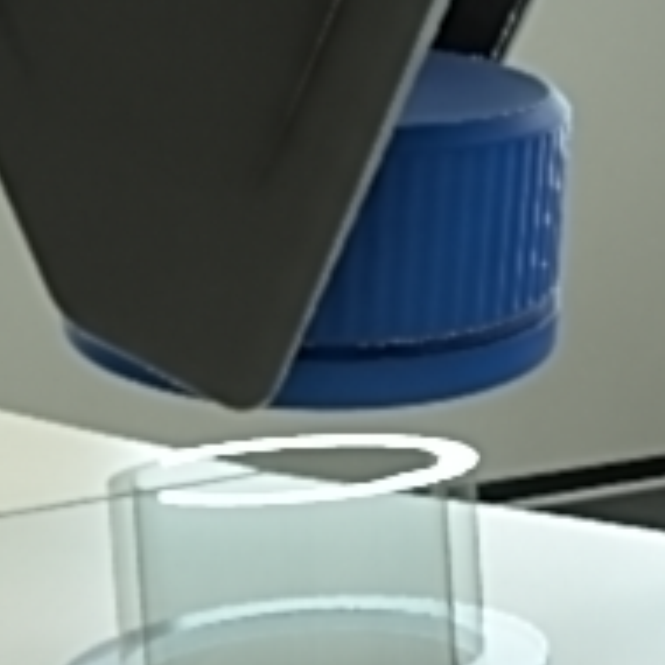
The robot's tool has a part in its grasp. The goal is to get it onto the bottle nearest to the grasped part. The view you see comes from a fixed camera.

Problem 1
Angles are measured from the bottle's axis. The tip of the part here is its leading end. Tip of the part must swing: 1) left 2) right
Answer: 2

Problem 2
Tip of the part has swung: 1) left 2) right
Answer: 1

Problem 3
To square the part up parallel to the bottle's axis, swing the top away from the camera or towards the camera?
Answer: Away

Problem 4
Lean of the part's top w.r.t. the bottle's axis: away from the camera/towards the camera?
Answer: Towards

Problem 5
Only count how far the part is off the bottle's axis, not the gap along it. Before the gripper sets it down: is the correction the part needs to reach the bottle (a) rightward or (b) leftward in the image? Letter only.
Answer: b

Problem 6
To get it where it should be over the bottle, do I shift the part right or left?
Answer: left

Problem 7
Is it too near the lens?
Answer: Yes
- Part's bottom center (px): (310, 323)
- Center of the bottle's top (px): (291, 466)
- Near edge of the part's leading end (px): (312, 414)
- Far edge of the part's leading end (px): (309, 255)
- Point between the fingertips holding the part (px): (242, 290)
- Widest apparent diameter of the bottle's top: 369 px
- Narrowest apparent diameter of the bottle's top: 57 px
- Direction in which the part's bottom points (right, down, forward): [-0.04, 0.95, 0.31]
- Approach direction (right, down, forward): [0.06, 1.00, 0.07]

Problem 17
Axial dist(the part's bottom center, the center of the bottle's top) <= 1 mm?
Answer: No
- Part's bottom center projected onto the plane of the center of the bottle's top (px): (320, 477)
